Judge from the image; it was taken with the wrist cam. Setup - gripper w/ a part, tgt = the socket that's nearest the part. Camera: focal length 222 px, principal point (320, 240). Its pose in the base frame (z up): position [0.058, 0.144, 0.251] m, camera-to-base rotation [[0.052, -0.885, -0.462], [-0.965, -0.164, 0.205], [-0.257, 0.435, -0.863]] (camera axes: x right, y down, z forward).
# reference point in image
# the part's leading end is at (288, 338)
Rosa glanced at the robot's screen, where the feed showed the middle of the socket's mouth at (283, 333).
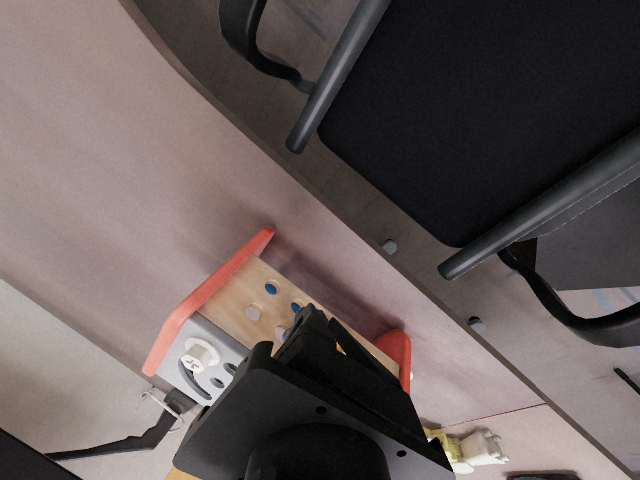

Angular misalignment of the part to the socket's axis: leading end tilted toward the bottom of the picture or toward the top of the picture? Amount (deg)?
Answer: Hard to tell from this view: probably between 7.0° up and 21.0° down. A closer look or another angle would help.

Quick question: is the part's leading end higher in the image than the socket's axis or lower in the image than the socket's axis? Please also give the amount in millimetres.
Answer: Lower, 4.1 mm

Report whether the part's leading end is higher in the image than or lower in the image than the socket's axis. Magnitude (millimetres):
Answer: Lower, 4.1 mm

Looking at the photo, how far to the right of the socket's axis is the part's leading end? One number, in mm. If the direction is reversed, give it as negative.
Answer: +5.6

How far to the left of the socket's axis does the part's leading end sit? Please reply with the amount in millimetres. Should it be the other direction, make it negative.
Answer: -5.6

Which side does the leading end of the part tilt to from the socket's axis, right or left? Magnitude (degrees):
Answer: Unclear from this view: probably between 8.0° left and 20.0° right. I'd look again from closer, or from another side.

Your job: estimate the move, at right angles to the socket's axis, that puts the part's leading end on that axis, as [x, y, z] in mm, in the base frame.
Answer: [3.9, 5.6, -1.4]

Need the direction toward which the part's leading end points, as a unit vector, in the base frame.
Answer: [-0.81, 0.57, -0.17]

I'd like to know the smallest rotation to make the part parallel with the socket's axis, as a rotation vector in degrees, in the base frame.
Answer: [0, 1, 2]
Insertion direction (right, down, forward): [-0.52, 0.58, 0.63]
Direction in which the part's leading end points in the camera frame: [-0.54, 0.55, 0.63]
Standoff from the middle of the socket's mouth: 0.6 mm
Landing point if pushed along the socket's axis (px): (288, 338)
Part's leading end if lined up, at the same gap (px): (283, 333)
